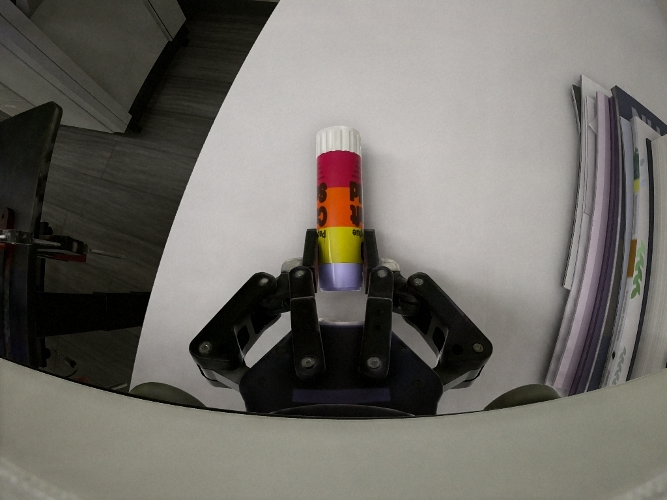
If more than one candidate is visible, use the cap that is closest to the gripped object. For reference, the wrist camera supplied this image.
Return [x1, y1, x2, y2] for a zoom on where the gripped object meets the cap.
[210, 150, 480, 420]
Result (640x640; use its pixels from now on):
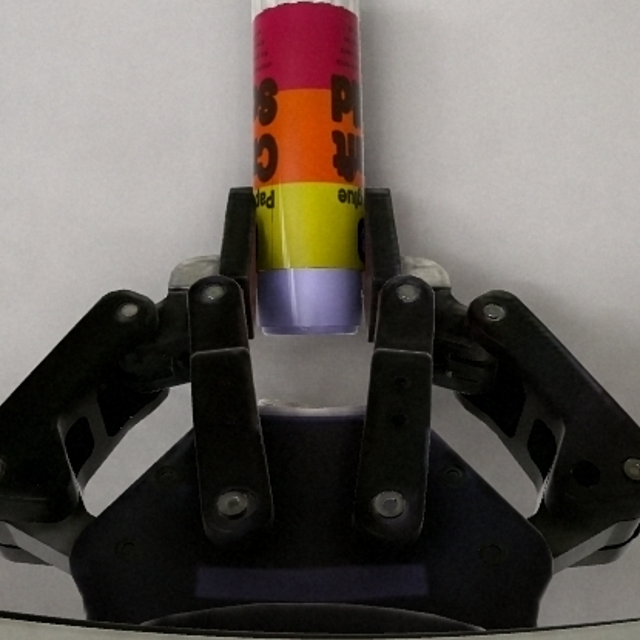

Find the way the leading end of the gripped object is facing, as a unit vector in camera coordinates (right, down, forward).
[0.01, 0.99, -0.12]

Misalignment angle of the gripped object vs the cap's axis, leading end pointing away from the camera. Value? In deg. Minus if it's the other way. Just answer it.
1

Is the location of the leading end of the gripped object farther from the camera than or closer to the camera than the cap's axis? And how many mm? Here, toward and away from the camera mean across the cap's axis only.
Hard to tell from this view: somewhere between 33.0 mm closer and 9.0 mm closer. A closer look or another angle would help.

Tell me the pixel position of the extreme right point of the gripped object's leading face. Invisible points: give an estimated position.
[357, 333]

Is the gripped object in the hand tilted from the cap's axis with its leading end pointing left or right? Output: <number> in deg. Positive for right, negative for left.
11

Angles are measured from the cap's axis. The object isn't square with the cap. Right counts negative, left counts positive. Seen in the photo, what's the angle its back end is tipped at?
11°

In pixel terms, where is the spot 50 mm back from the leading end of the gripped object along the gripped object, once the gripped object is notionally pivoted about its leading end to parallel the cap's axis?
[342, 147]

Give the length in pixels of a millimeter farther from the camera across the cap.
0.3

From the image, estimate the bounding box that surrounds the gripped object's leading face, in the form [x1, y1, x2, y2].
[262, 333, 357, 335]

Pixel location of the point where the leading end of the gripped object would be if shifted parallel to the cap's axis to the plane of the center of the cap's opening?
[296, 410]

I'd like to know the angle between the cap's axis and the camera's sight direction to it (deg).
86°

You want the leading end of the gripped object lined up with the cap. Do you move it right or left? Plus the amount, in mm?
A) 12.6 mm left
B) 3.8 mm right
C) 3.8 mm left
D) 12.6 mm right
B

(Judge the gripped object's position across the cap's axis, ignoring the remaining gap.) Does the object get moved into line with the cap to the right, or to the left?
right

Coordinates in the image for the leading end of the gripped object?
[310, 334]

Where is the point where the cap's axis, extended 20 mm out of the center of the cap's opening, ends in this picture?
[324, 337]

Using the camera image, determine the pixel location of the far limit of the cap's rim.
[311, 405]

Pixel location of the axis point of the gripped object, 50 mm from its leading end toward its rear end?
[307, 143]
